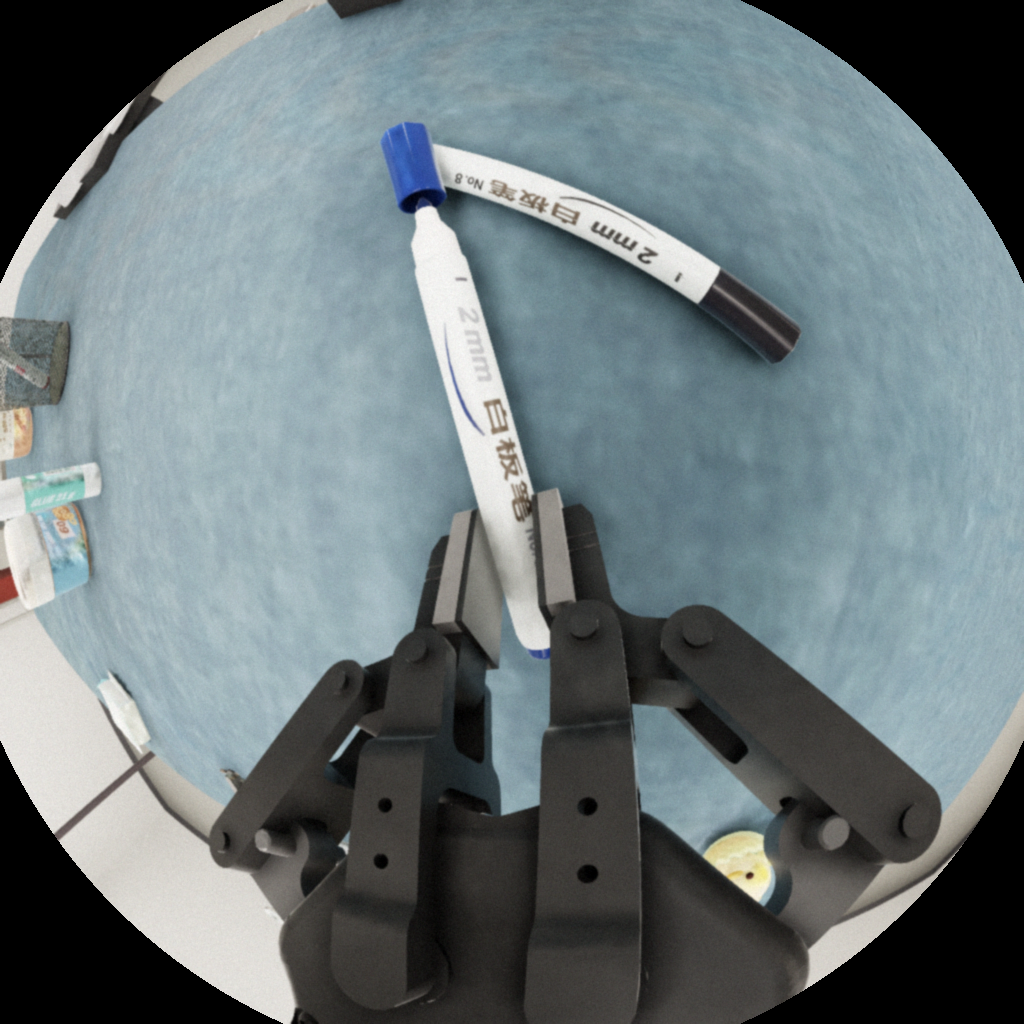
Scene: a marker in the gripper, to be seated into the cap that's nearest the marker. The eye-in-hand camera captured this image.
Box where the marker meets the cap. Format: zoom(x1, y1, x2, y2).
zoom(380, 160, 500, 280)
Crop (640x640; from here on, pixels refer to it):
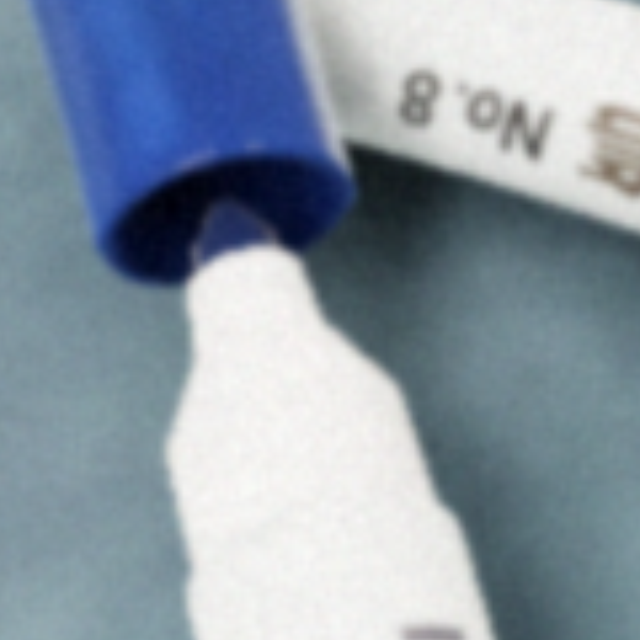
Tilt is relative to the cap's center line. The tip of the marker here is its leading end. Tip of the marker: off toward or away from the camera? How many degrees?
Away, 5.9°
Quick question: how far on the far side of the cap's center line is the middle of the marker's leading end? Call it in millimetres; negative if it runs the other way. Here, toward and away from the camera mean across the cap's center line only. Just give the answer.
-1.7
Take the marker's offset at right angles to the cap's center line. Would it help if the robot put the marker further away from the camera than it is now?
Yes
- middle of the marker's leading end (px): [223, 208]
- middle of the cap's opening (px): [227, 221]
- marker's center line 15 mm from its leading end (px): [277, 402]
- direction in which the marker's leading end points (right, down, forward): [-0.27, -0.95, -0.16]
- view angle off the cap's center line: 57.5°
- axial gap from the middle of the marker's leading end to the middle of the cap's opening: 0.1 mm
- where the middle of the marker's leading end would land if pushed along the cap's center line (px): [223, 207]
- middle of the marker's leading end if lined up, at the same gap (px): [227, 222]
